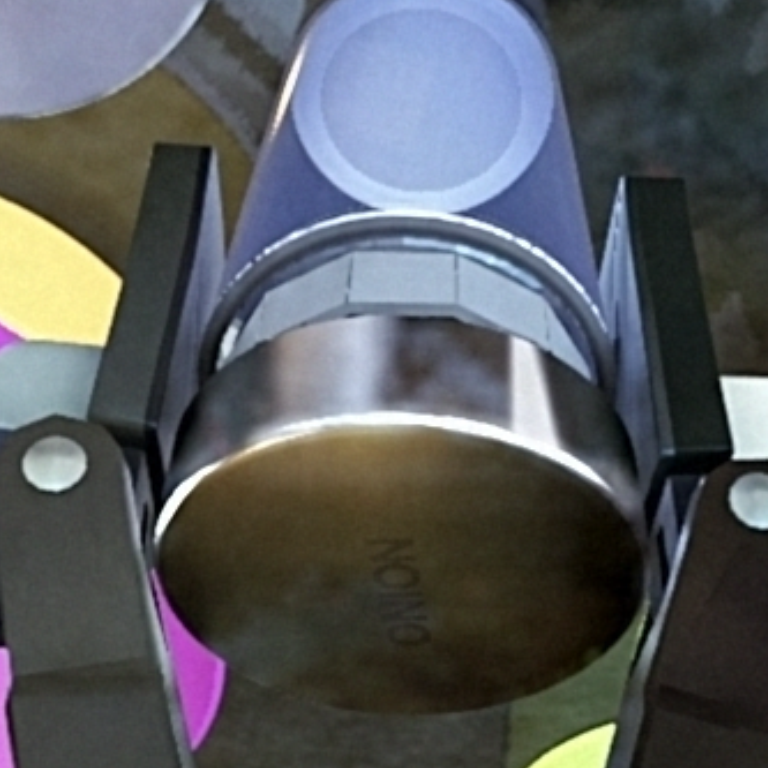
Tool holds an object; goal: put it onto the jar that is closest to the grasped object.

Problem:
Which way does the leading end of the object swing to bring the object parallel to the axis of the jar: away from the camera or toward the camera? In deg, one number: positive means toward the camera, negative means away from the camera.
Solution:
-7.3
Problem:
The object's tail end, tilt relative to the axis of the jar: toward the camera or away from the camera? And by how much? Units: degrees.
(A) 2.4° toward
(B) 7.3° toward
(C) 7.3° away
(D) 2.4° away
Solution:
C
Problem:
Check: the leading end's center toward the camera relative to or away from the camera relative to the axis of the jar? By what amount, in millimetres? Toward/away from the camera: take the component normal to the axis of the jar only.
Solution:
0 mm
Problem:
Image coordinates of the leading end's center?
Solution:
(403, 486)
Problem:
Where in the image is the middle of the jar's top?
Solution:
(403, 460)
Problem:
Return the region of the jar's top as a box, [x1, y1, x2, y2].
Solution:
[211, 301, 596, 592]
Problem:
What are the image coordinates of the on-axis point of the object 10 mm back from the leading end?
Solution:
(401, 569)
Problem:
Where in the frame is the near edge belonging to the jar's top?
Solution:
(410, 298)
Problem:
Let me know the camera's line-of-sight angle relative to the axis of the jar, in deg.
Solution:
39.8
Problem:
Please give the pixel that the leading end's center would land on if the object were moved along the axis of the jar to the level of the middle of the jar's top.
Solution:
(405, 460)
